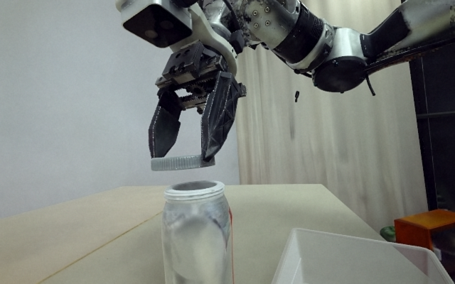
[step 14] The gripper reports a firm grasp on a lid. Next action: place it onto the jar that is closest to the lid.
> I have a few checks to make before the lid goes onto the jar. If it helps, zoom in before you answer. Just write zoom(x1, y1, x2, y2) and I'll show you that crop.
zoom(120, 130, 240, 250)
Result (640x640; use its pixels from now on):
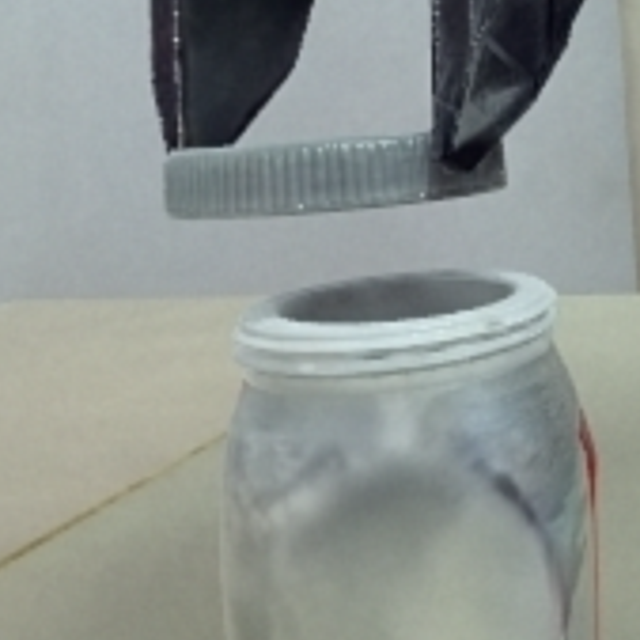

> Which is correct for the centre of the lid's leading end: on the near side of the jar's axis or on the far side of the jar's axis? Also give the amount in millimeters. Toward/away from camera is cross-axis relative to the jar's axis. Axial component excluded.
Hard to tell from this view: probably between 6.0 mm to the far side and 19.0 mm to the far side. I'd look again from closer, or from another side.

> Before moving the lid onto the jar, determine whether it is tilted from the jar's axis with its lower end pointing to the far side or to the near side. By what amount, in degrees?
Near side, 1°

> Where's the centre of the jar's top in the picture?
[399, 295]

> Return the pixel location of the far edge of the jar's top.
[394, 271]

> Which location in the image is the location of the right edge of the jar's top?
[550, 279]

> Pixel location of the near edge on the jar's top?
[406, 327]

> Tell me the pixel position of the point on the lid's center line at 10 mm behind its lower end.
[338, 135]

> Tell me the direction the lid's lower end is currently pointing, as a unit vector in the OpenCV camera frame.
[0.08, 1.00, -0.06]

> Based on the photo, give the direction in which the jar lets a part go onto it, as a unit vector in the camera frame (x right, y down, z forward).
[0.07, 1.00, -0.04]

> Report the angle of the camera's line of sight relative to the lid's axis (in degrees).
87°

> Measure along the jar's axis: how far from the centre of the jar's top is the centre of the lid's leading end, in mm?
13.3 mm

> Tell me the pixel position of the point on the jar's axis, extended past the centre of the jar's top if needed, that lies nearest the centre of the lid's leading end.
[394, 202]

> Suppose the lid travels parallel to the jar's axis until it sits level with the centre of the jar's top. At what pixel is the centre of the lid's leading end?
[347, 287]

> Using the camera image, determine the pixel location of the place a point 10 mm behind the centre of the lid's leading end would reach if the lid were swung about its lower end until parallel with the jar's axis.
[339, 135]
